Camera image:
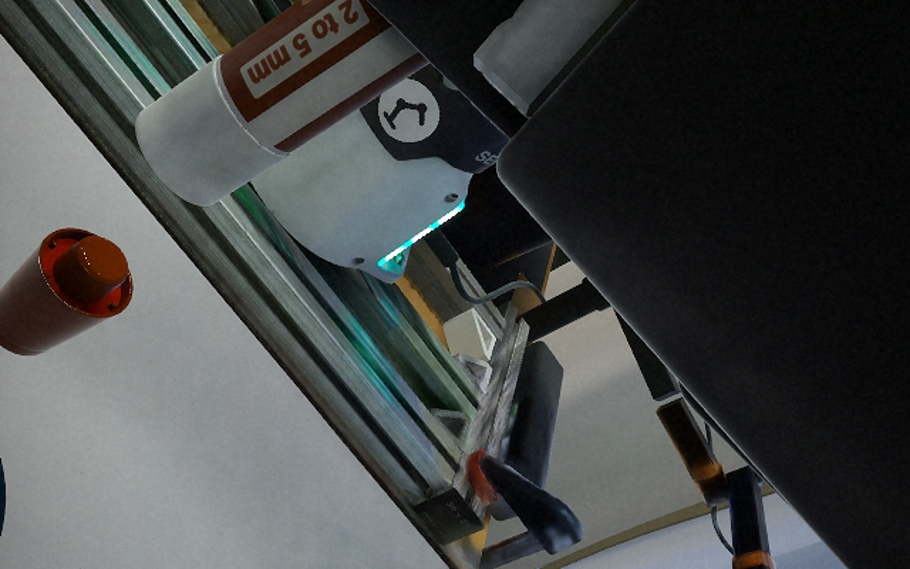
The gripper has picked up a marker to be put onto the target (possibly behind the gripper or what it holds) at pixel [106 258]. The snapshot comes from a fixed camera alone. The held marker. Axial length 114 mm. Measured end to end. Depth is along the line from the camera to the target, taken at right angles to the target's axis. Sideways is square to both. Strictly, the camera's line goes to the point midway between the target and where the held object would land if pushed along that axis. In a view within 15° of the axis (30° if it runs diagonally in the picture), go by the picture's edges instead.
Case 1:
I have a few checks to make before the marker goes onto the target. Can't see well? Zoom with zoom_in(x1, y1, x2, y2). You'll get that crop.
zoom_in(0, 20, 480, 500)
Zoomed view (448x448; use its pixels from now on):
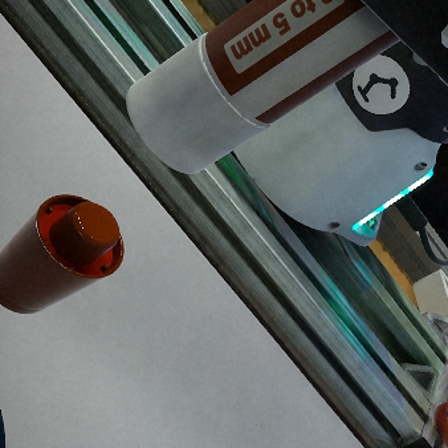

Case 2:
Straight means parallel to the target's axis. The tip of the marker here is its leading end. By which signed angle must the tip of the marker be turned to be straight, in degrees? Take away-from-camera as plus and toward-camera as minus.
+6°

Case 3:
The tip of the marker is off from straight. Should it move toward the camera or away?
away

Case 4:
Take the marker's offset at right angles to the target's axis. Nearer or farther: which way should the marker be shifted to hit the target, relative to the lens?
Farther

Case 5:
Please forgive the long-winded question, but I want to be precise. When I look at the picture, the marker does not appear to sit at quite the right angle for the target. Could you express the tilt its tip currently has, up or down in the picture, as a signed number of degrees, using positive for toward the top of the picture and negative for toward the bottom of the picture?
+4°

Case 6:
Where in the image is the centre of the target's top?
(99, 222)

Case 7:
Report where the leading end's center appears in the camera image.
(166, 129)

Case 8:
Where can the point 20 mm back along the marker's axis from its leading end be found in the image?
(255, 69)

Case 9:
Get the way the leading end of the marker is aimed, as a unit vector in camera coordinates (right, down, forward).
[-0.84, 0.45, 0.30]

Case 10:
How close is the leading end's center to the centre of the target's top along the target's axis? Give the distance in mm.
29 mm

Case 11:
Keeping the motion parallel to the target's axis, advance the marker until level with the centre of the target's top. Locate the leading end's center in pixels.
(69, 208)

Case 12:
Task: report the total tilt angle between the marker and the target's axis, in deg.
7
